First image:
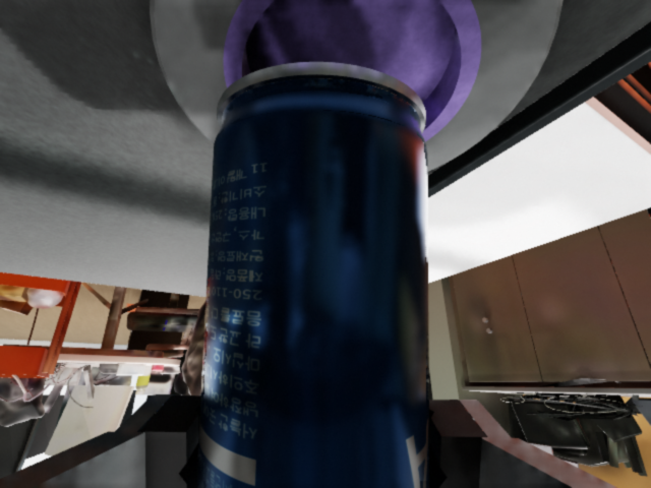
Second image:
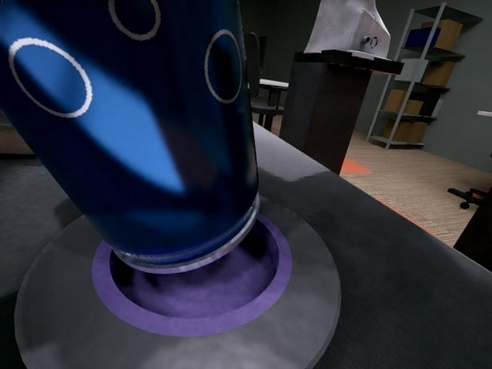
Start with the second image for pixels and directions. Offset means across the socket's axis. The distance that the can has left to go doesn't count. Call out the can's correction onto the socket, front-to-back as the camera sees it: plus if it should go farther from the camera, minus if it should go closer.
-5.7 mm
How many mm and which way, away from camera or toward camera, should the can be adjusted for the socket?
5.7 mm toward the camera.
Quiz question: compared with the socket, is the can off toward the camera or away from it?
Away from it
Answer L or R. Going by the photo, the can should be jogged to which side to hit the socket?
R
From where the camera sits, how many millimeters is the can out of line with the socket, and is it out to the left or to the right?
4.8 mm, to the left
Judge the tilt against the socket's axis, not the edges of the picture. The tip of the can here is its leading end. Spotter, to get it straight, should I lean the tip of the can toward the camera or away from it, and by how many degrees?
Toward the camera, 11°
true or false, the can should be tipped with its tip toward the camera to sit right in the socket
true
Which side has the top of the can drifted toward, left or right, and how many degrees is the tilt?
Left, 16°
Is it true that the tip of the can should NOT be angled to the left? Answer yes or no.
no
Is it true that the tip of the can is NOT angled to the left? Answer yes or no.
yes
